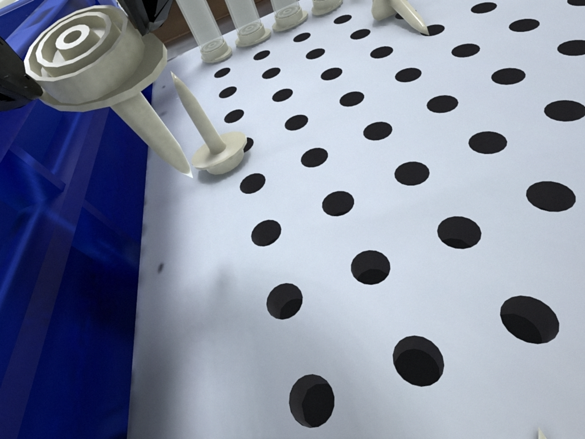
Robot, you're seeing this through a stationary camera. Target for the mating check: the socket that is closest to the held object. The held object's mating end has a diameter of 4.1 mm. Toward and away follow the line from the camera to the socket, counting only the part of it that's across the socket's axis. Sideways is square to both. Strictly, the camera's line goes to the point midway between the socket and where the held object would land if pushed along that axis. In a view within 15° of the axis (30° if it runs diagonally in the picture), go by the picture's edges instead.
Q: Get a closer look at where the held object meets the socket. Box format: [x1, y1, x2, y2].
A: [50, 20, 300, 270]
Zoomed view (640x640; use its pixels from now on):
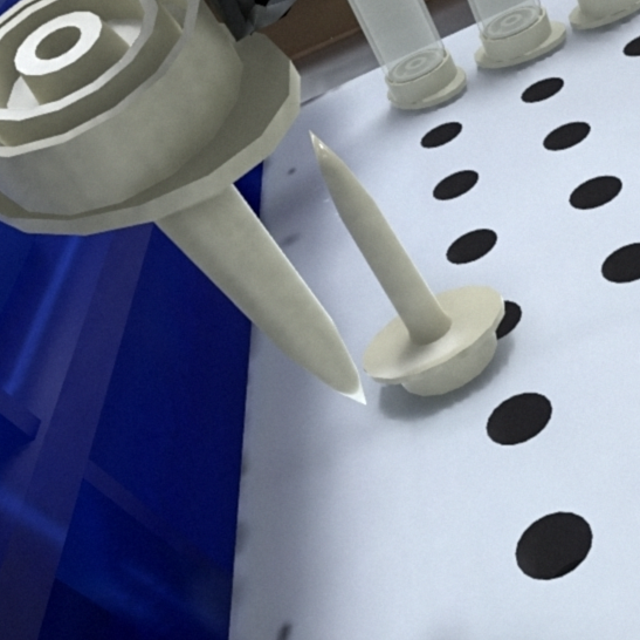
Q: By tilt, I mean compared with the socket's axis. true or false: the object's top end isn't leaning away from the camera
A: true
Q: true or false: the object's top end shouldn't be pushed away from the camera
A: false
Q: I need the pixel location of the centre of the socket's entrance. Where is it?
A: (553, 544)
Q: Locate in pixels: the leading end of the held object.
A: (366, 405)
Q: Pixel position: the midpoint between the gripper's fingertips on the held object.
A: (91, 79)
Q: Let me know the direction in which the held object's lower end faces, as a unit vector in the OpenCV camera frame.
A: [0.18, 0.43, 0.89]
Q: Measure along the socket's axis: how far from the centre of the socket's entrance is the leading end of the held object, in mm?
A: 28 mm
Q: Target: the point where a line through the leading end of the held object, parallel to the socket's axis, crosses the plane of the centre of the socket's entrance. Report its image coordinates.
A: (482, 557)
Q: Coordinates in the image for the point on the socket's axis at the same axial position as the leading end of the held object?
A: (453, 385)
